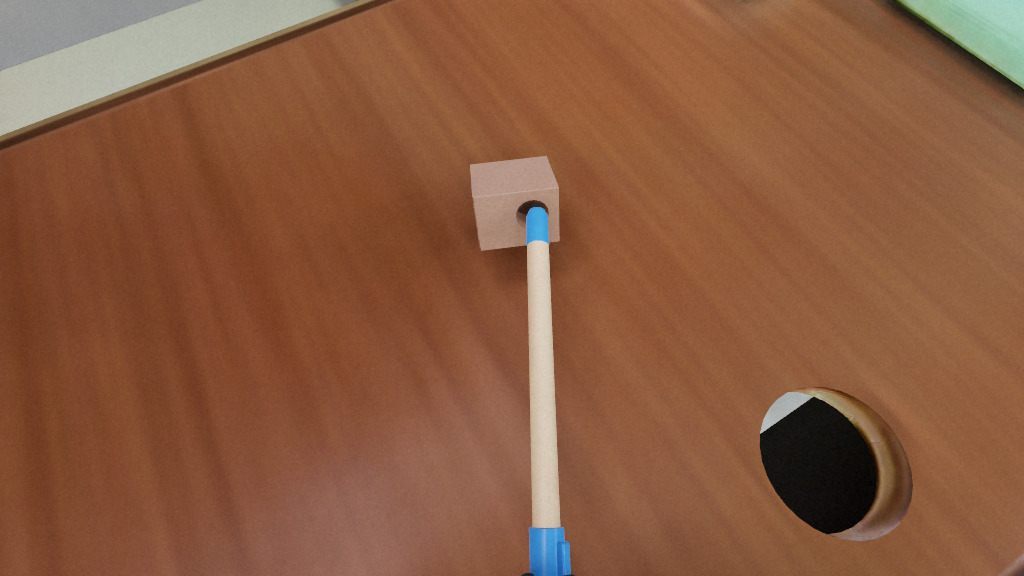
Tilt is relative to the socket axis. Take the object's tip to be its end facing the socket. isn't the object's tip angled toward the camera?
yes
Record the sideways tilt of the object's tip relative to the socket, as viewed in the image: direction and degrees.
Right, 12°
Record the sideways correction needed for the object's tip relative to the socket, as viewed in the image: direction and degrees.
Left, 12°
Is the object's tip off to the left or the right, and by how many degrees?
The right, 12°
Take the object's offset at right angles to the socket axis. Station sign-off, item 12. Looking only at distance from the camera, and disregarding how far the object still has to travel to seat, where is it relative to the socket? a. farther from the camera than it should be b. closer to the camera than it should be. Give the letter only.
b
